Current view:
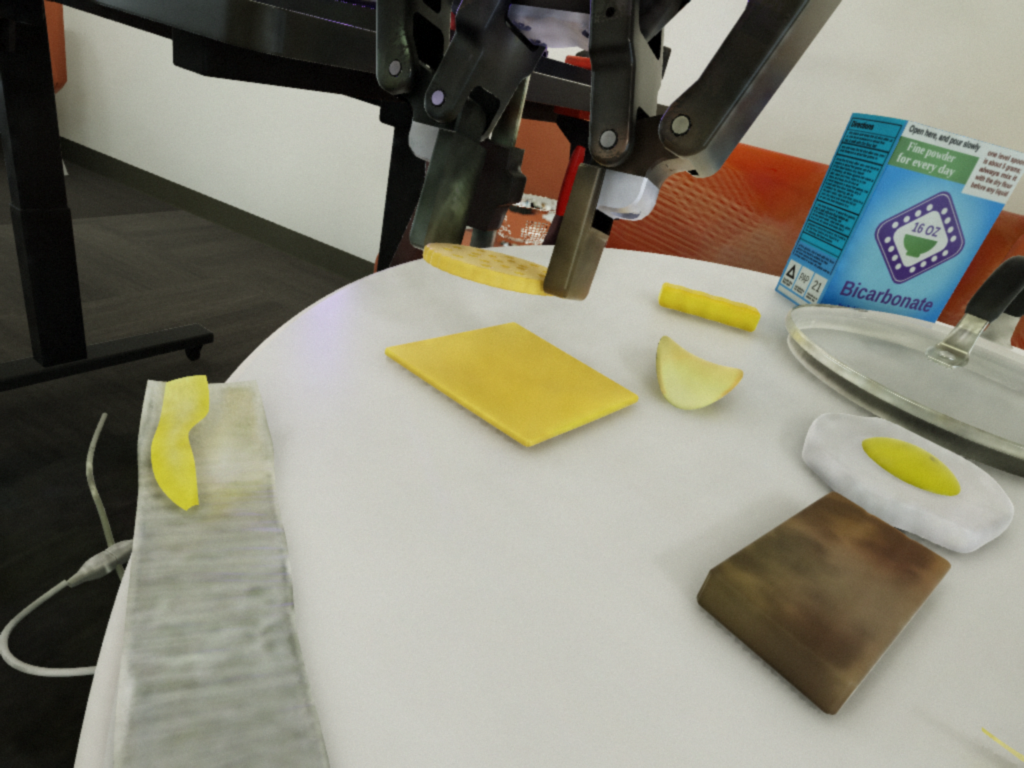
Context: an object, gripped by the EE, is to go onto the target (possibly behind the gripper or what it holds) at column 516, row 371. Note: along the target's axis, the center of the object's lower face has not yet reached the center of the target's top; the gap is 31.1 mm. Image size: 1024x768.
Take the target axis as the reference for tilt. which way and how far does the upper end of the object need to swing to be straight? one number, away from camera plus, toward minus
-8.3°
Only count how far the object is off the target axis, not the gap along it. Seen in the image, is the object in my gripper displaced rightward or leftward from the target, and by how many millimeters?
Leftward, 14.7 mm
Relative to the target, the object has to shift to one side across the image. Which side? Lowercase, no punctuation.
right
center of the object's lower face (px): (495, 274)
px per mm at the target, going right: 2.9
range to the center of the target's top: 20.9 cm
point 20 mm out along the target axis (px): (531, 318)
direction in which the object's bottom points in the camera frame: [-0.24, 0.92, 0.31]
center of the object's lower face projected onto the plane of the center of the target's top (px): (476, 359)
